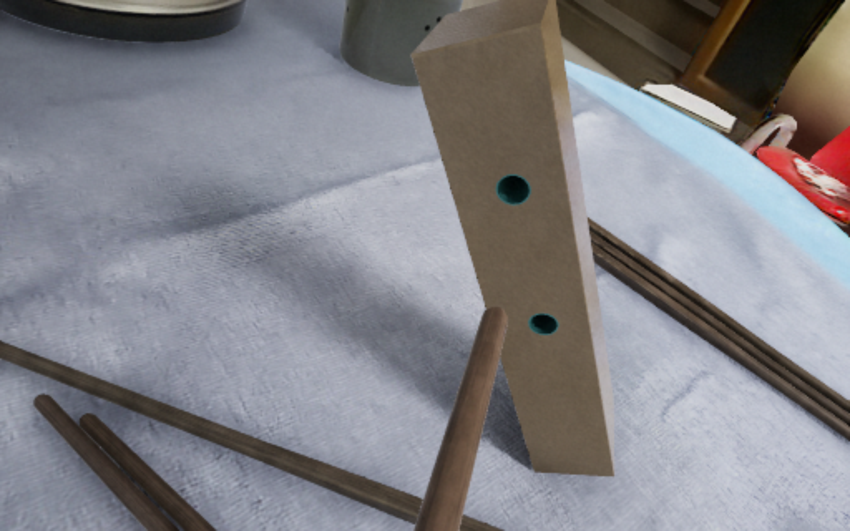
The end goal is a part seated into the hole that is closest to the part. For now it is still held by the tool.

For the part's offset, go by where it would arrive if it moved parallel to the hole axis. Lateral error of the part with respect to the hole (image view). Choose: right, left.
Right
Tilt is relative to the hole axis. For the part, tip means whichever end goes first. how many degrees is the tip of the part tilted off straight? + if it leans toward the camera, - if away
-3°
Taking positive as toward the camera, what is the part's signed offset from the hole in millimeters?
-2.9 mm
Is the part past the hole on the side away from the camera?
Yes
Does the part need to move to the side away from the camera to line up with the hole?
No
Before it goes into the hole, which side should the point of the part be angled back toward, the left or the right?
It should be angled back toward the left.
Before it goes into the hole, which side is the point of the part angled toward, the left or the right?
It's angled toward the right.
